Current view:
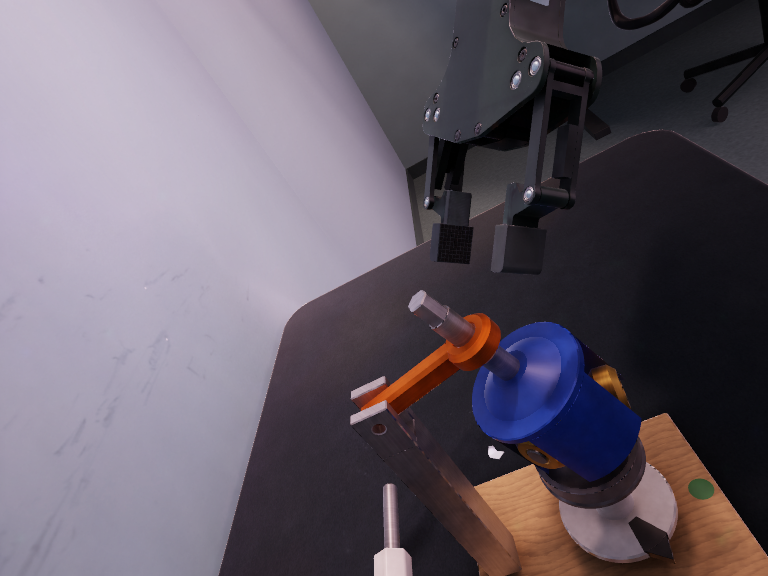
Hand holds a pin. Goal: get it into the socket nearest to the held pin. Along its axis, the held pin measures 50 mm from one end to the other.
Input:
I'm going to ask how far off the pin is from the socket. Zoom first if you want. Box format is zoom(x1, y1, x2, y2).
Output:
zoom(310, 390, 490, 570)
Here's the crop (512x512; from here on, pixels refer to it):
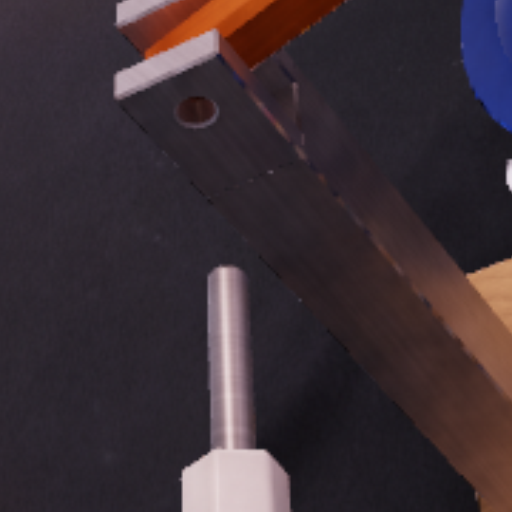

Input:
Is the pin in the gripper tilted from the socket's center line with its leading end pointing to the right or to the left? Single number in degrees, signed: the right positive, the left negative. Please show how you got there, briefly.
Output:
Leading end at (227, 273)
30 mm back along its center line: (235, 484)
If it were straight, that would be at (237, 474)
The difference has a component of 2.1 px to the left
At about 7.62 px/mm, that's 2.1 / 7.62 = 0.3 mm
Its tail end leans asin(0.3 / 30) = 1° that way, so its leading end points to the right
Answer: 1

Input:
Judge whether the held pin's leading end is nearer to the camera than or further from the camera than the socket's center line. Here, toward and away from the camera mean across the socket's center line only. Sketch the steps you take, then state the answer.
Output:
Leading end at (227, 273), socket at (196, 112)
Gap along the axis ≈ 29.4 mm
Pushed straight in, it lands at (219, 118)
Its miss has a component of 7.5 px further from the camera
Scale that way ≈ 4.15 px/mm
Offset = 7.5 / 4.15 = 1.8 mm
Answer: Further

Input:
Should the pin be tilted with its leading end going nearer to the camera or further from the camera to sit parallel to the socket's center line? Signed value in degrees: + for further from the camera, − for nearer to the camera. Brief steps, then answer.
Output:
If it were straight, the pin would be seen about 54° from end-on
It's seen about 60° from end-on
Its tail end leans 60 - 54 = 6° further from the camera, so its leading end points nearer to the camera
Answer: 6

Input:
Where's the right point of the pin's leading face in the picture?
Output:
(247, 272)

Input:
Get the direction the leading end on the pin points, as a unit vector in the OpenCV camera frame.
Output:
[-0.03, -0.61, 0.79]

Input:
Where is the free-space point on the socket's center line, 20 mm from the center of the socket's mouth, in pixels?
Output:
(199, 213)

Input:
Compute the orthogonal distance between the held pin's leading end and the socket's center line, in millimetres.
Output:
4.3
